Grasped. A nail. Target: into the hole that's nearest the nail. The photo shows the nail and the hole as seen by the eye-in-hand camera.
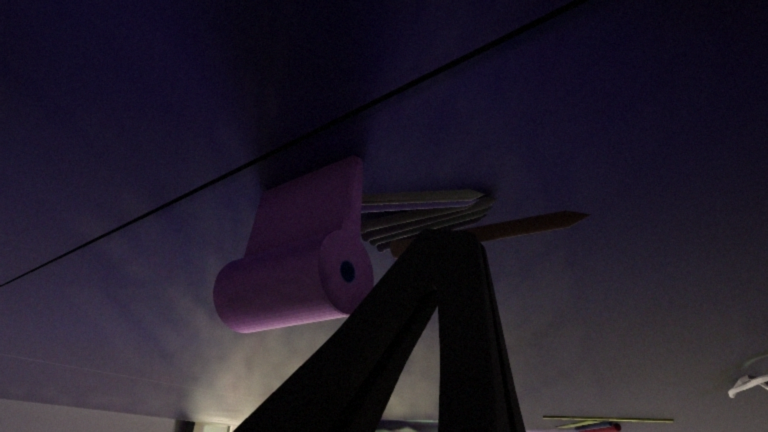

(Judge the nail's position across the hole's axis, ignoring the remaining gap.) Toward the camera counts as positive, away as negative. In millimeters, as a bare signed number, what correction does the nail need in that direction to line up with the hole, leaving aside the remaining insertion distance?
0.9

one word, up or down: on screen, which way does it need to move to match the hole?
down

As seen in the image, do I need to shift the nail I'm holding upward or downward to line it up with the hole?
downward

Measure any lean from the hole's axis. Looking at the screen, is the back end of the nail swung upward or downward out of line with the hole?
downward

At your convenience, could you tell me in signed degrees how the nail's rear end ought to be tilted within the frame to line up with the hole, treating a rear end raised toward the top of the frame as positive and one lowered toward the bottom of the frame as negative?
+3.6°

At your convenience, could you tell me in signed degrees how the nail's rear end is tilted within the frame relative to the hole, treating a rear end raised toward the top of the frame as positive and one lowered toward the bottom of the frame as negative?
-3.6°

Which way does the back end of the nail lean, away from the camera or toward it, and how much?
Away from the camera, 7.8 degrees.
